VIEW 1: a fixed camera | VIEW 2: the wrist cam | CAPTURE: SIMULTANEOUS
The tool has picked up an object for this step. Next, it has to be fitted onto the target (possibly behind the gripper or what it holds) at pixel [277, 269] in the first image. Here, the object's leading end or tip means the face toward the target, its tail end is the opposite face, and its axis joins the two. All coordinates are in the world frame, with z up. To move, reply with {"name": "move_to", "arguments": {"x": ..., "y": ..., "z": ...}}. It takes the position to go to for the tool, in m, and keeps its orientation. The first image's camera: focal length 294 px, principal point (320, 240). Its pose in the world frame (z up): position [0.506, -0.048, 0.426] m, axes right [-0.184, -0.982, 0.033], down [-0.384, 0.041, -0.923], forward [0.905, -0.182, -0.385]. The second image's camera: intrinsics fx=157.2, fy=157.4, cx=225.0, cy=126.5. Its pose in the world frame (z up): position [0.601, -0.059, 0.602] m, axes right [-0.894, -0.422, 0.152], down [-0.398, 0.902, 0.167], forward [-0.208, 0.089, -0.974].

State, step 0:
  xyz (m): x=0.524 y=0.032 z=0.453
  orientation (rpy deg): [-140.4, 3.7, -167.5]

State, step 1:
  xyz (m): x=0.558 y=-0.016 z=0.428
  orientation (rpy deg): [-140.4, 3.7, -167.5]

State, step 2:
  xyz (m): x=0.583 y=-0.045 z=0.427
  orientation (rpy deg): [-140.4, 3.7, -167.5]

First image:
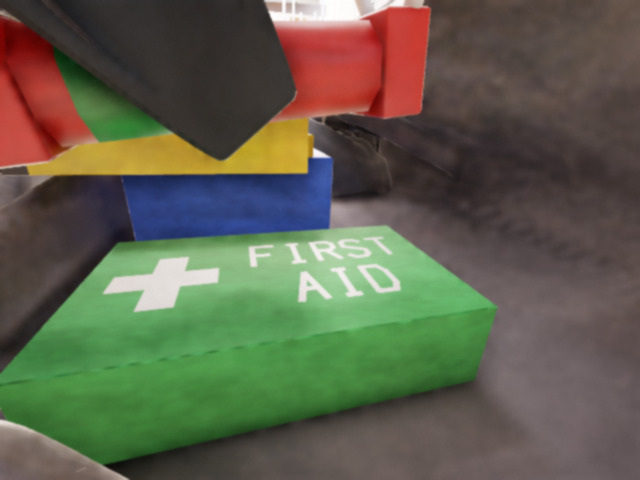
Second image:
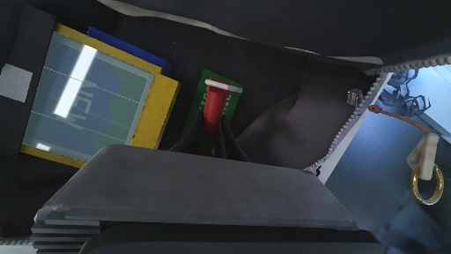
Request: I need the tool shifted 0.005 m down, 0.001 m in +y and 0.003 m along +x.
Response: {"name": "move_to", "arguments": {"x": 0.586, "y": -0.044, "z": 0.422}}
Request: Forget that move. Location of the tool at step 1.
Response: x=0.558 y=-0.016 z=0.428
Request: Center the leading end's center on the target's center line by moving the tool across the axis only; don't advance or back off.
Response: {"name": "move_to", "arguments": {"x": 0.582, "y": -0.053, "z": 0.427}}
